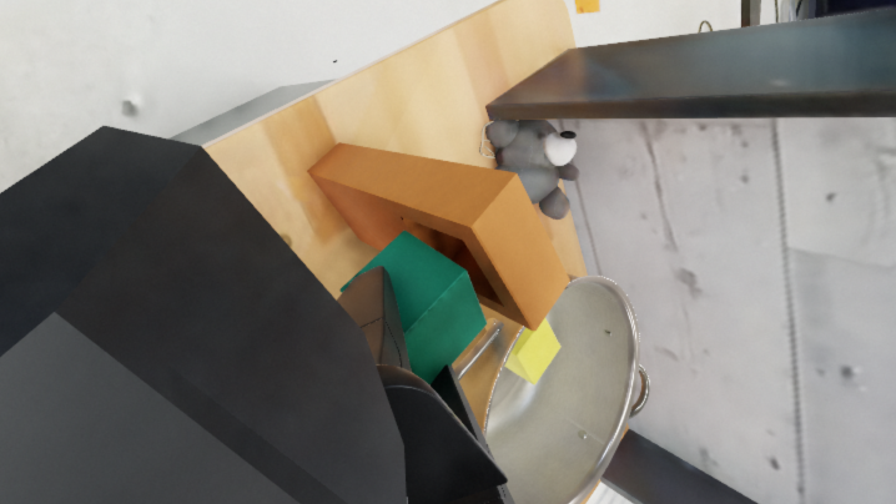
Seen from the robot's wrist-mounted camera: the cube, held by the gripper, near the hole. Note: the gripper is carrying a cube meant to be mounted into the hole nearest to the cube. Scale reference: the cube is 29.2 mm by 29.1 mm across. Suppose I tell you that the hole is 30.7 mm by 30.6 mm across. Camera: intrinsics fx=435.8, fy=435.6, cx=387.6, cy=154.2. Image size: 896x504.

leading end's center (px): [445, 275]
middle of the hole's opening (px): [450, 259]
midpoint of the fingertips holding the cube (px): [392, 304]
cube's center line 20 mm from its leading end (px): [403, 318]
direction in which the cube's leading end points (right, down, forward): [0.72, -0.59, 0.36]
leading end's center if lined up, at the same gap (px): [444, 266]
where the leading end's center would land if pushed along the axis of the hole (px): [451, 268]
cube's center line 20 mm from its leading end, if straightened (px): [406, 322]

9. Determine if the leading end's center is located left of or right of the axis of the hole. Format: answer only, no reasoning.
right

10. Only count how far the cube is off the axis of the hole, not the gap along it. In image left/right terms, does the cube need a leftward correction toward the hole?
Yes

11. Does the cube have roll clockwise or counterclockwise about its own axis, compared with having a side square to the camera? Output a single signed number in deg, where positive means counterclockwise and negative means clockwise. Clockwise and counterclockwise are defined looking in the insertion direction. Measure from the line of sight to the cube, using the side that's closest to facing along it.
36

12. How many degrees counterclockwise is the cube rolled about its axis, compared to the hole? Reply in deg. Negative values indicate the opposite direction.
-11

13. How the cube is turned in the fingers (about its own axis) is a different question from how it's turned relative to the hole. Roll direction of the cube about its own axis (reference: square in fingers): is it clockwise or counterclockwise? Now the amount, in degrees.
clockwise, 14°

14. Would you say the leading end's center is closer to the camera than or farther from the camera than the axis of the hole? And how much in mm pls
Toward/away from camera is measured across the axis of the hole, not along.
farther, 6.7 mm

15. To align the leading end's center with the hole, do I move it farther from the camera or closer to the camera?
closer

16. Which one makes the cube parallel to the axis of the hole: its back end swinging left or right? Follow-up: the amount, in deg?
right, 4°

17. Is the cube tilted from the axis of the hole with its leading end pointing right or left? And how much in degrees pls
right, 4°
